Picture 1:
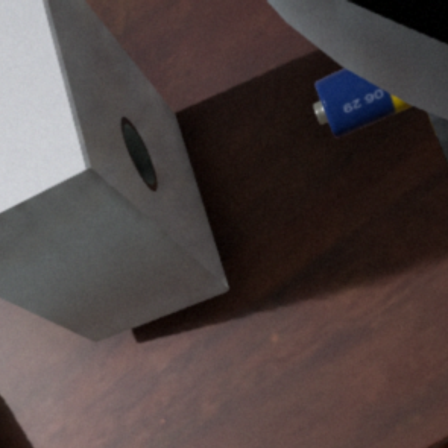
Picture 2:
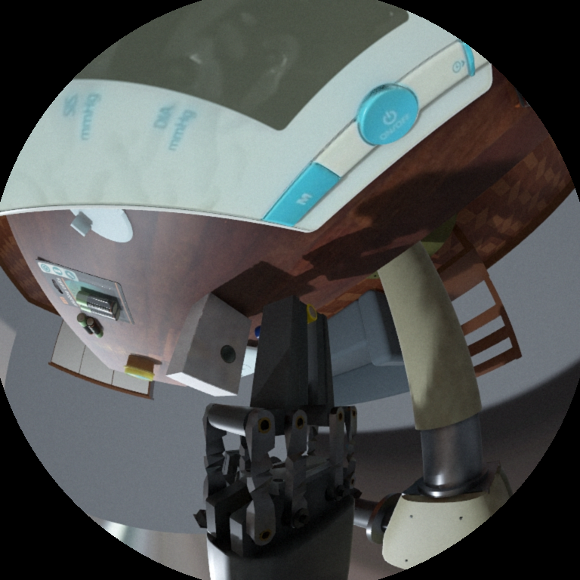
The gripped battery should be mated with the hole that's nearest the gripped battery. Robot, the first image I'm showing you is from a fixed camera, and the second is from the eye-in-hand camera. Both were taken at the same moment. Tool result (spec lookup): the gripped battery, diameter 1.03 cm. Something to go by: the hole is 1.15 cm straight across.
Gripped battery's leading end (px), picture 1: (316, 115)
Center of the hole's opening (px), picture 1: (139, 154)
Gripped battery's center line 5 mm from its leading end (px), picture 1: (346, 101)
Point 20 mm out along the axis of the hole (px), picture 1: (248, 100)
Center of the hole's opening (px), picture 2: (228, 354)
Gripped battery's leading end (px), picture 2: (258, 334)
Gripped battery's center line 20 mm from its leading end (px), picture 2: (280, 325)
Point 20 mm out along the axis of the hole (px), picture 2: (245, 348)
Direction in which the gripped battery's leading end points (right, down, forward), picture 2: [-0.78, 0.40, 0.49]
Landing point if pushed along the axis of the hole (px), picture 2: (233, 343)
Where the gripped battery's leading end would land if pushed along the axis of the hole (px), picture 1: (164, 186)
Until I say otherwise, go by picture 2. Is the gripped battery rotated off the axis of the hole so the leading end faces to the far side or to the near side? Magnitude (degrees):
1° to the near side
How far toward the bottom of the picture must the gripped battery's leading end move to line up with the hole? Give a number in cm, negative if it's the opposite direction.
0.65
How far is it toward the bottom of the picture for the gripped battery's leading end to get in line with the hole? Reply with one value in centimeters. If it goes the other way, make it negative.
0.65
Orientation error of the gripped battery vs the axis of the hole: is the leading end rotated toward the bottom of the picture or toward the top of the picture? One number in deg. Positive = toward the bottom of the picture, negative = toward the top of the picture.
1
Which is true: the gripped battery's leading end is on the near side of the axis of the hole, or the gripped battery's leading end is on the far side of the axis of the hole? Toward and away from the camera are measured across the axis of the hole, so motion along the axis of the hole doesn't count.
Far side
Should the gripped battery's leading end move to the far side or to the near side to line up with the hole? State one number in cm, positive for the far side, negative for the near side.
-0.83
